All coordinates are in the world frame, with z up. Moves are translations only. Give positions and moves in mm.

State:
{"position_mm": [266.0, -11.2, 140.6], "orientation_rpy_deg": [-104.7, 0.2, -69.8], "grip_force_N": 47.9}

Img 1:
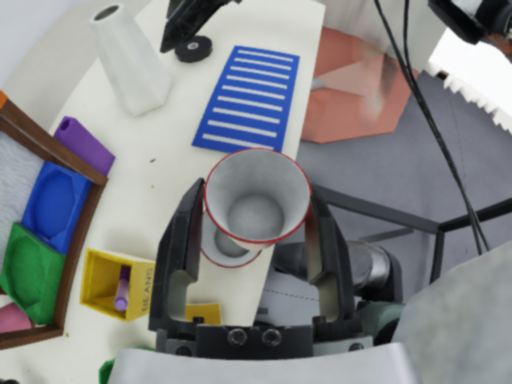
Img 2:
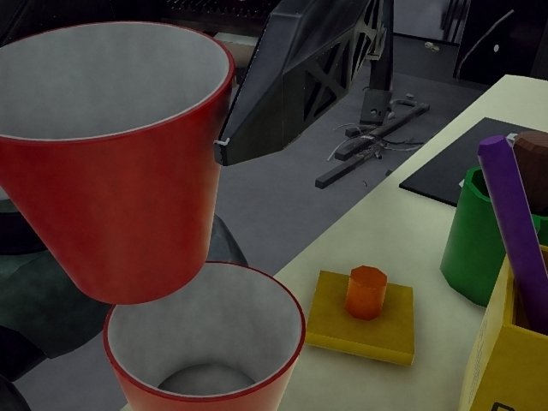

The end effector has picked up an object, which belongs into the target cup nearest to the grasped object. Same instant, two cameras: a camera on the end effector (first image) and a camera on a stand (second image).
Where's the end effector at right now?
[266.0, -11.2, 140.6]
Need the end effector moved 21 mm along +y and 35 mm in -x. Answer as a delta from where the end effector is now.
[-35.0, 21.0, 0.0]
